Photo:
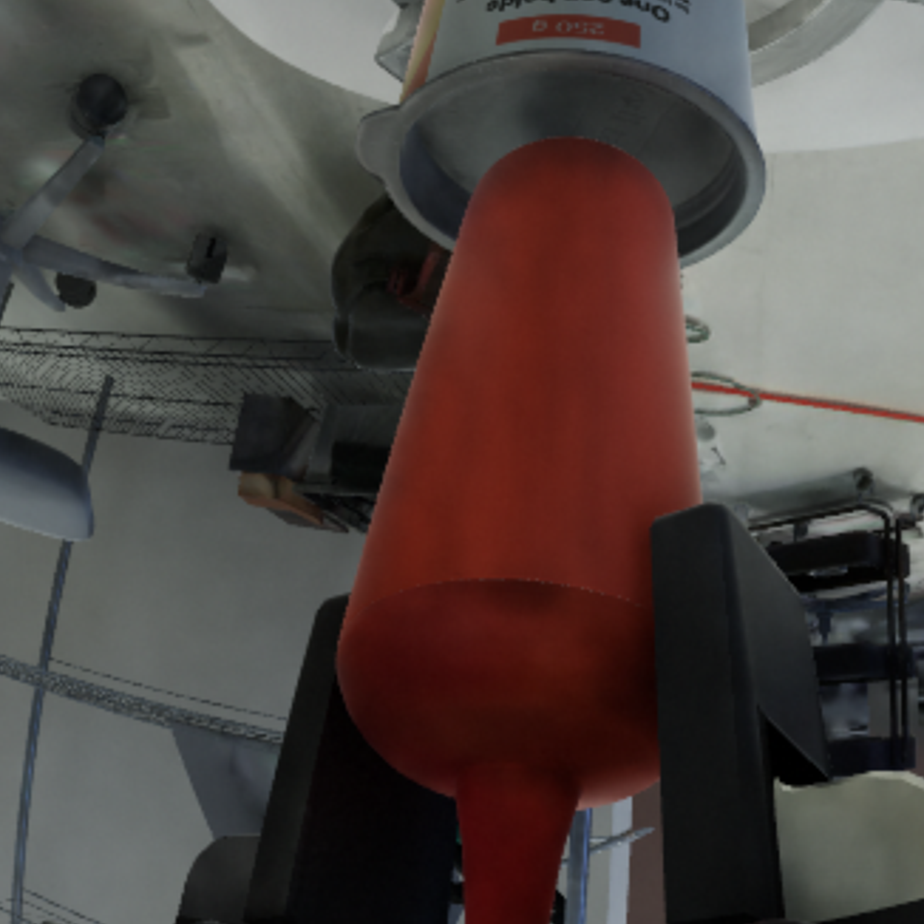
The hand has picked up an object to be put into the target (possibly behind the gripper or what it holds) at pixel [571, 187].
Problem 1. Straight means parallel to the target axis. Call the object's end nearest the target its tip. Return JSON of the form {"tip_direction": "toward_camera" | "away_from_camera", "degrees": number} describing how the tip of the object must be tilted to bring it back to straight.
{"tip_direction": "toward_camera", "degrees": 27}

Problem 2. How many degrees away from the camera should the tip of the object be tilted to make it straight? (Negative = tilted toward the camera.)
-27°
